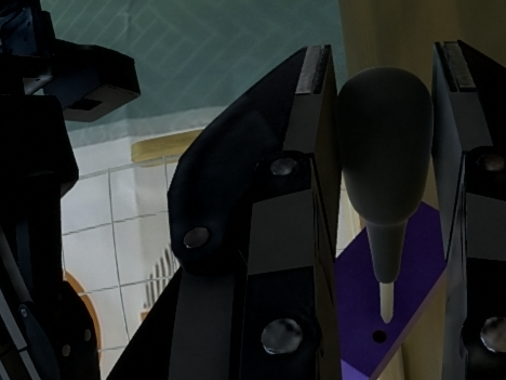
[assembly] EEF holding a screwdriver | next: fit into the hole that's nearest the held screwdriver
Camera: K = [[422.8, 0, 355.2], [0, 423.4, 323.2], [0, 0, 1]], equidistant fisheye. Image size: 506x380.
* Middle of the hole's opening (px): [379, 336]
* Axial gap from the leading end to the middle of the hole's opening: 1.7 mm
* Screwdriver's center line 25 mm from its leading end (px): [386, 289]
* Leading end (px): [386, 320]
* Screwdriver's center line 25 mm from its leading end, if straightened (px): [399, 288]

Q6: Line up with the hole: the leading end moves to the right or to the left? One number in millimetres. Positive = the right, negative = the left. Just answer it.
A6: -0.6
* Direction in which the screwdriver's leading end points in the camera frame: [0.07, 0.44, 0.90]

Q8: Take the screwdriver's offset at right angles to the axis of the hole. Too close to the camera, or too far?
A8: Too far.

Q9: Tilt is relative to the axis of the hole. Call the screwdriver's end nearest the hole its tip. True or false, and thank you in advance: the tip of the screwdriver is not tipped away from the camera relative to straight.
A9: False

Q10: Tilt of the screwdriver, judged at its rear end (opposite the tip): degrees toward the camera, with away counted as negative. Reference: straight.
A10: 5°

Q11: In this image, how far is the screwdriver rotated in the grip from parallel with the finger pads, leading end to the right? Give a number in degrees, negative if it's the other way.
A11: -1

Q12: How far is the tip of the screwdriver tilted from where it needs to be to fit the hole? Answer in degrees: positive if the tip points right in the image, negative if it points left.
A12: +9°

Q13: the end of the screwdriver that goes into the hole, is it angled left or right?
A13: right
